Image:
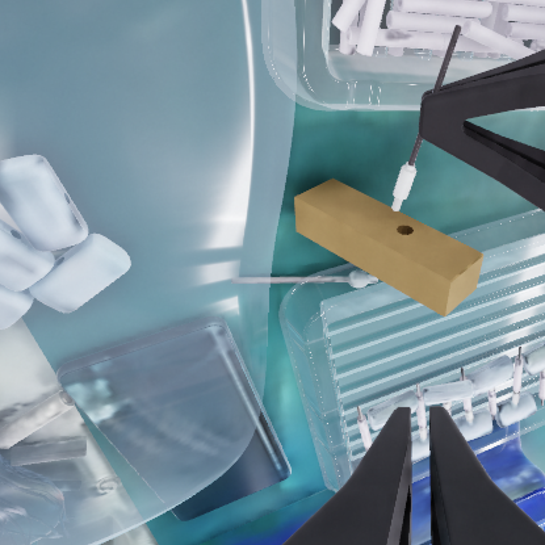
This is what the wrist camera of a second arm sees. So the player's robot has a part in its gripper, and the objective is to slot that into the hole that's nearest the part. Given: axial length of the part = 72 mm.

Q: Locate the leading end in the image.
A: (395, 209)

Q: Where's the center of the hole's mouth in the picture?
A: (405, 230)

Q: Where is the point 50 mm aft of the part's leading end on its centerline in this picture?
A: (436, 90)

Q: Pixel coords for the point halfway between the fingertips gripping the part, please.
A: (419, 114)

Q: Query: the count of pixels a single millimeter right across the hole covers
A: 2.5

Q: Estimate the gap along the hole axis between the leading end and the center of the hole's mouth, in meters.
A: 0.0069 m

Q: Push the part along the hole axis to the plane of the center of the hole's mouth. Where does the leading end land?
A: (394, 223)

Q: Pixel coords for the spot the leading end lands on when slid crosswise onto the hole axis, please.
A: (406, 215)

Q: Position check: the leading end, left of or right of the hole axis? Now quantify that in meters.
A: Left, 0.0047 m

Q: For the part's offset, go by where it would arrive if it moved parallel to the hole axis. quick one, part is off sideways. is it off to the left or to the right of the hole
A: to the left

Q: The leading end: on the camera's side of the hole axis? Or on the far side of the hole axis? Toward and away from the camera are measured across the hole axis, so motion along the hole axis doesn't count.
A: Far side

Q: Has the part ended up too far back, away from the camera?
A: Yes

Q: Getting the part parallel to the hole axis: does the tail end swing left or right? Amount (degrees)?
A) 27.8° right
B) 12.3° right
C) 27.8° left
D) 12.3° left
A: D

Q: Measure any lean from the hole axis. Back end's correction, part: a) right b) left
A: b
